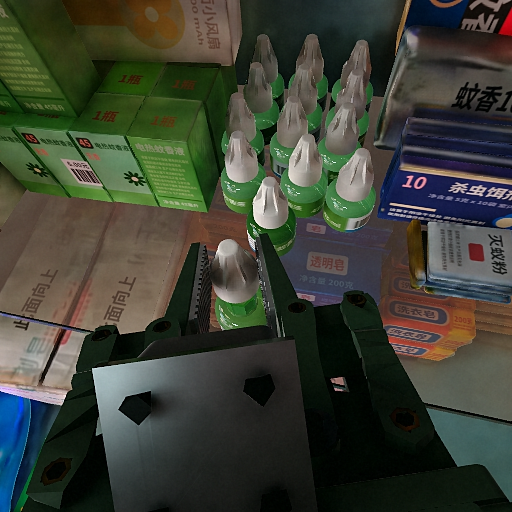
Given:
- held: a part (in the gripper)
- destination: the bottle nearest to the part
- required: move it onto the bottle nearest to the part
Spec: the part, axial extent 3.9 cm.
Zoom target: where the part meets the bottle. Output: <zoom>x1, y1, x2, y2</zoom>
<zoom>150, 200, 290, 340</zoom>
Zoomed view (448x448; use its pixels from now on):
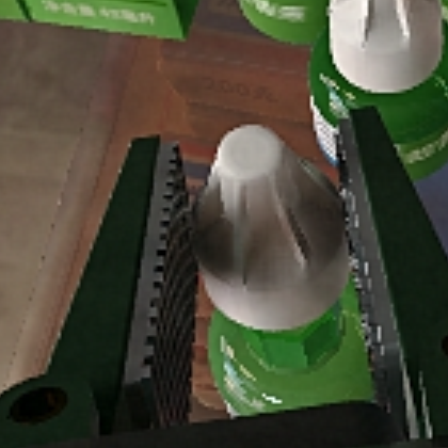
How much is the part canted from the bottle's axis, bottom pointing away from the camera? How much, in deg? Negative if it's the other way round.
+1
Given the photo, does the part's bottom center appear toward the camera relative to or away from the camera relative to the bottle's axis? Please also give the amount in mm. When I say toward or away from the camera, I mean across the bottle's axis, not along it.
toward, 5 mm
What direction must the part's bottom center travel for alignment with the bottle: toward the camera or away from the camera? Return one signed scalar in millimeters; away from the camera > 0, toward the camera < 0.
+5
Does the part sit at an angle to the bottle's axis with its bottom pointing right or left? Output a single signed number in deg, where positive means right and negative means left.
0
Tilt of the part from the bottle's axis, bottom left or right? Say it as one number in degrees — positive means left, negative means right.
0
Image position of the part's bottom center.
(276, 259)
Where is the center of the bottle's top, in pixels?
(285, 293)
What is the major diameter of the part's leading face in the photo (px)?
153 px
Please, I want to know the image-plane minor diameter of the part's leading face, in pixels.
137 px
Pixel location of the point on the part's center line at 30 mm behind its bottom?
(257, 180)
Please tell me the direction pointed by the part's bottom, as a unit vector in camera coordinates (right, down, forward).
[0.05, 0.47, 0.88]
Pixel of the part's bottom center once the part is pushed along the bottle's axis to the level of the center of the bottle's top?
(291, 315)
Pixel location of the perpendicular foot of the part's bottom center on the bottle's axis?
(269, 235)
